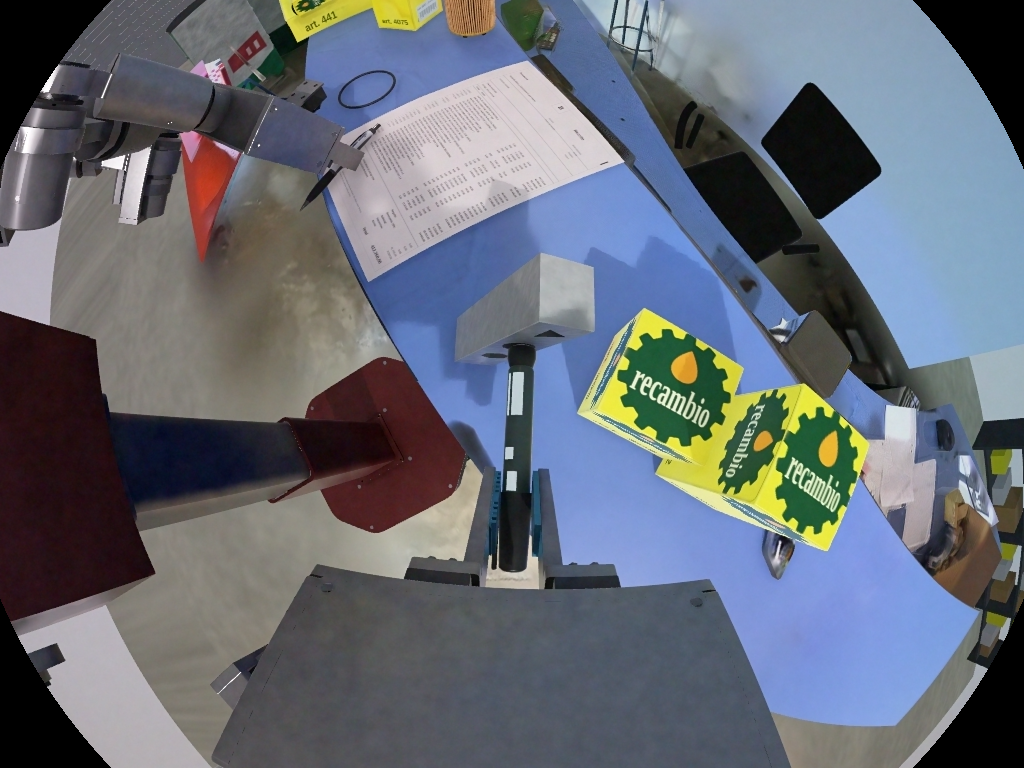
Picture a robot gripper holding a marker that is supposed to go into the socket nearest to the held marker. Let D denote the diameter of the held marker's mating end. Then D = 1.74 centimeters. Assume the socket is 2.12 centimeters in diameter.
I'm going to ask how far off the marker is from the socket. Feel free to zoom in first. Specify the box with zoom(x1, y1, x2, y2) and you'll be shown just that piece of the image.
zoom(480, 300, 610, 430)
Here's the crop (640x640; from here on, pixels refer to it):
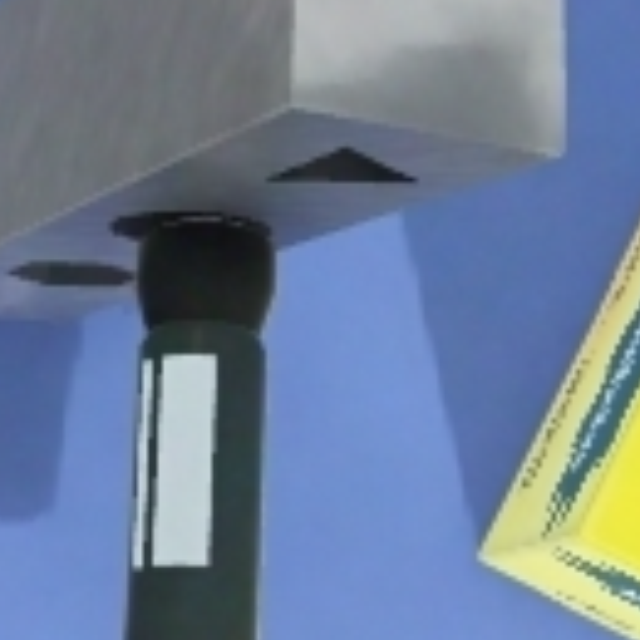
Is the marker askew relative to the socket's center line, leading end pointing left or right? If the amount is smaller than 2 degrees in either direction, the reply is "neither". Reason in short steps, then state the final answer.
Leading end at (207, 235)
30 mm back along its center line: (198, 467)
If it were straight, that would be at (199, 474)
The difference has a component of 1.5 px left
At about 8.21 px/mm, that's 1.5 / 8.21 = 0.2 mm
Its back end leans asin(0.2 / 30) = 0° that way
Answer: neither
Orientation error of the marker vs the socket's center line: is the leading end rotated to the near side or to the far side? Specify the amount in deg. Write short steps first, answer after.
If it were straight, the marker would be seen about 78° from end-on
It's seen about 68° from end-on
Its back end leans 78 - 68 = 10° to the near side, so its leading end points to the far side
Answer: far side, 10 degrees
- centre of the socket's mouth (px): (191, 229)
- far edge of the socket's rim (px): (190, 246)
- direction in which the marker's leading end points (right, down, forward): [0.04, -0.96, 0.28]
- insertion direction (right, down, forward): [0.04, -0.99, 0.11]
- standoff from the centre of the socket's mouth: 1.5 mm
